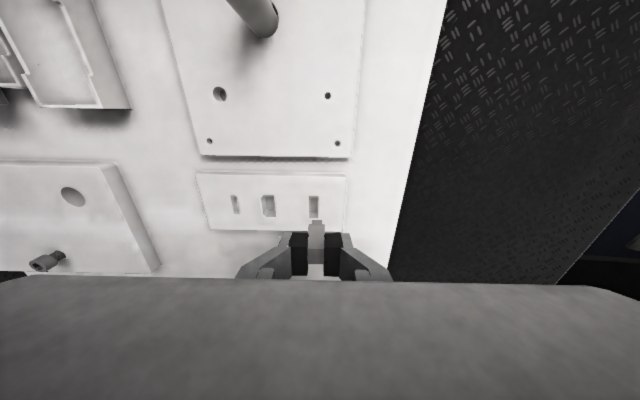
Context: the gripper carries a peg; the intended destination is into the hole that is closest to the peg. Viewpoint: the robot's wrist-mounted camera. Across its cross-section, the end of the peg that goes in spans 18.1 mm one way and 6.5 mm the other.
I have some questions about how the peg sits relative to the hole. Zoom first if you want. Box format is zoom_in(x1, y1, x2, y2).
zoom_in(270, 150, 400, 280)
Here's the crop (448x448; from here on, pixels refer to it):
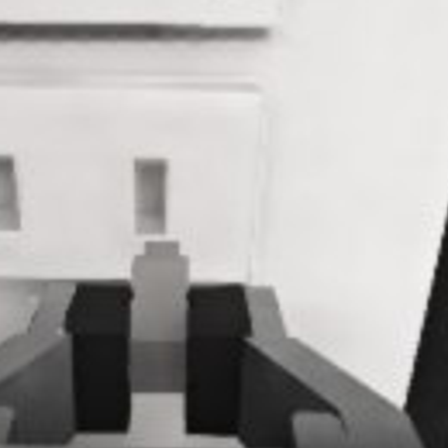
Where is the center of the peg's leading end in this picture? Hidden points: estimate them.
x=161, y=284
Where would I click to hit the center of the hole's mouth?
x=150, y=198
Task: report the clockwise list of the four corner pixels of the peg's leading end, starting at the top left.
x=144, y=241, x=179, y=241, x=178, y=326, x=145, y=326
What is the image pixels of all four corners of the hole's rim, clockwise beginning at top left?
x=133, y=158, x=167, y=159, x=166, y=235, x=134, y=235
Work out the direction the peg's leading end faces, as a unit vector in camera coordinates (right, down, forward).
[0.01, -0.33, 0.94]
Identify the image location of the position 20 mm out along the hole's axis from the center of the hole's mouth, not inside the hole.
x=146, y=242
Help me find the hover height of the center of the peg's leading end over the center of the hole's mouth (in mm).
35 mm
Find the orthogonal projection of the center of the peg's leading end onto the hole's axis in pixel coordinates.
x=142, y=284
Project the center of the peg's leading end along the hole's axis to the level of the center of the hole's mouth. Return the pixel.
x=165, y=198
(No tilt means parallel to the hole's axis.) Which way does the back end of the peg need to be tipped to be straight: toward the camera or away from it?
The back end needs to be tipped away from the camera.
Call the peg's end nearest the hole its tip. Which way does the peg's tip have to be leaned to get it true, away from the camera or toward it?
Toward
